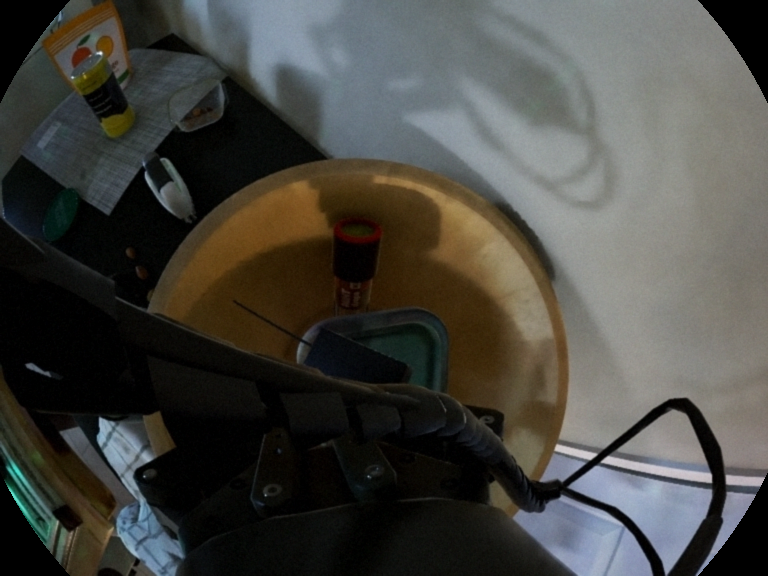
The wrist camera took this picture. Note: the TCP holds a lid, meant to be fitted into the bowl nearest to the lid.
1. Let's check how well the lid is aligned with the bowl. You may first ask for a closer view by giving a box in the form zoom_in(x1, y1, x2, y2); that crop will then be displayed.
zoom_in(110, 106, 580, 576)
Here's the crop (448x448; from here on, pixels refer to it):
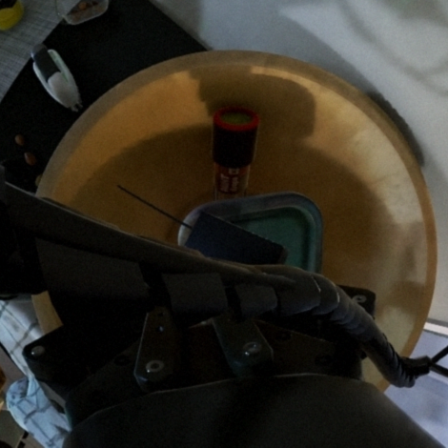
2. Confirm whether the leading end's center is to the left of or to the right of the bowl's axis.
Left
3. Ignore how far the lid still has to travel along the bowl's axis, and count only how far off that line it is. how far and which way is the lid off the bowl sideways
3 mm left
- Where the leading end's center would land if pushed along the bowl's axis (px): [240, 257]
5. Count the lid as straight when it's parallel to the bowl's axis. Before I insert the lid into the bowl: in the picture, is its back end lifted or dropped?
Dropped
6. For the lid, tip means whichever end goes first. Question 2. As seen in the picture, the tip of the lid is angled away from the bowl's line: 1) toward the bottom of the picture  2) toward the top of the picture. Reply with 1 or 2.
2
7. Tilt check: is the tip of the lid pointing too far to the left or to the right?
left
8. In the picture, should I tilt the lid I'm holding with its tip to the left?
No
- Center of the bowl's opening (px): [244, 258]
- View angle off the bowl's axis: 12°
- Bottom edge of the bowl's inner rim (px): [246, 389]
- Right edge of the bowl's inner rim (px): [370, 251]
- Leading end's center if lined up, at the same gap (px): [259, 264]
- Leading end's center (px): [254, 263]
